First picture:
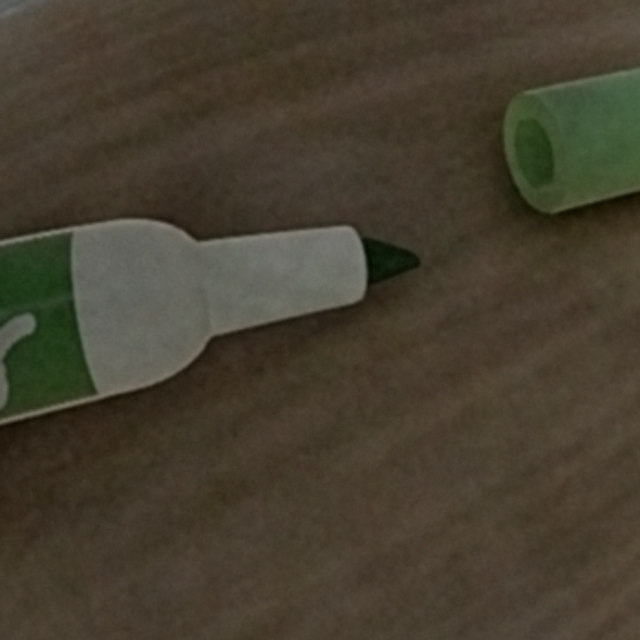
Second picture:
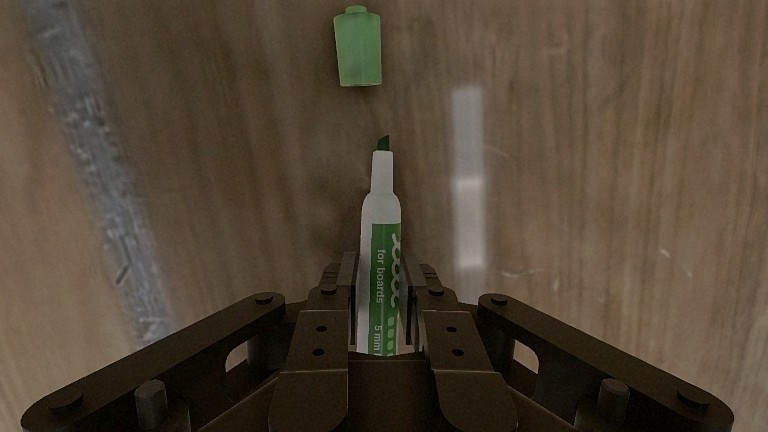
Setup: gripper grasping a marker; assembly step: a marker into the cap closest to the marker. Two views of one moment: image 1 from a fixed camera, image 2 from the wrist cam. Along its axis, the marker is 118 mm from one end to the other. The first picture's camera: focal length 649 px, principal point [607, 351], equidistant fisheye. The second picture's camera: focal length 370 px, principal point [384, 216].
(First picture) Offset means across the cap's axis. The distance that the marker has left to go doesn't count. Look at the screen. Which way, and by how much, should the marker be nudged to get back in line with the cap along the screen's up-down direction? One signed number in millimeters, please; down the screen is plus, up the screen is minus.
-7.7 mm
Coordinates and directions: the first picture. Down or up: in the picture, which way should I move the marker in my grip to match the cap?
up
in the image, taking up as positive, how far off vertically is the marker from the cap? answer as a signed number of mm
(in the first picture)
-7.7 mm
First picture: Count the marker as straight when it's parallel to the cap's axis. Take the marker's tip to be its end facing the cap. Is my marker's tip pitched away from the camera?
Yes.
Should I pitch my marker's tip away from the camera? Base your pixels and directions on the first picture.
No.
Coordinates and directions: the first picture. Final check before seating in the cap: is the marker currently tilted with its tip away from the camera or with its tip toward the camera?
It is tilted with its tip 5.1° away from the camera.
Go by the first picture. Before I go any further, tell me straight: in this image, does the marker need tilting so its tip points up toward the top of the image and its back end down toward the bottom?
Yes
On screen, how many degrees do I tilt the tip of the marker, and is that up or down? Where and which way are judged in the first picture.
10.4°, up
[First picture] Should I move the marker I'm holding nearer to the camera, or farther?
I should move it farther.
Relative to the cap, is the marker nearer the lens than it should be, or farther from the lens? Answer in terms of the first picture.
Nearer
